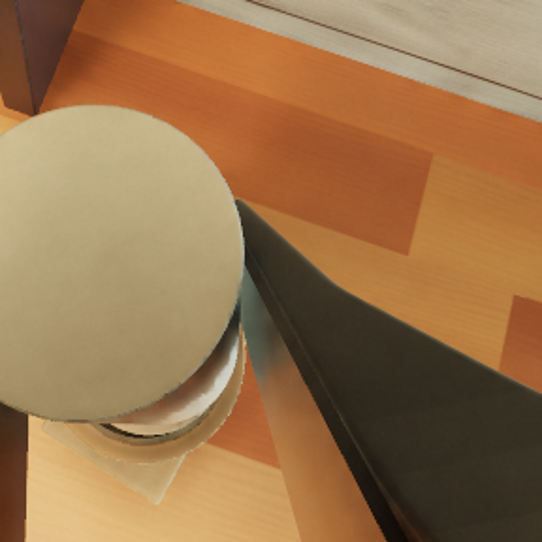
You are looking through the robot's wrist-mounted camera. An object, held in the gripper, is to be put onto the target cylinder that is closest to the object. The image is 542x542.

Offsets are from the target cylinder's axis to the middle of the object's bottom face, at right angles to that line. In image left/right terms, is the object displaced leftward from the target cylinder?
No
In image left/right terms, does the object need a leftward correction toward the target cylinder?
Yes
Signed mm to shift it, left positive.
1.5 mm
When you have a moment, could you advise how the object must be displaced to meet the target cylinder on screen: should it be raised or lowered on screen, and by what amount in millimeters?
Lowered, 2.0 mm
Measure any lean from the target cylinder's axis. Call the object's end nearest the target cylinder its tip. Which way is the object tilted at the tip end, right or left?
Right
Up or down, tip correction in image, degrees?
Up 3°
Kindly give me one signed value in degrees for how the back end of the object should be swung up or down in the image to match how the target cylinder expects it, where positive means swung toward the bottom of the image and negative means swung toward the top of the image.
+3°
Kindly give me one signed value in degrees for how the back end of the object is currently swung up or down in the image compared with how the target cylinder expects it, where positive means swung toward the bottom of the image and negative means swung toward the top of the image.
-3°
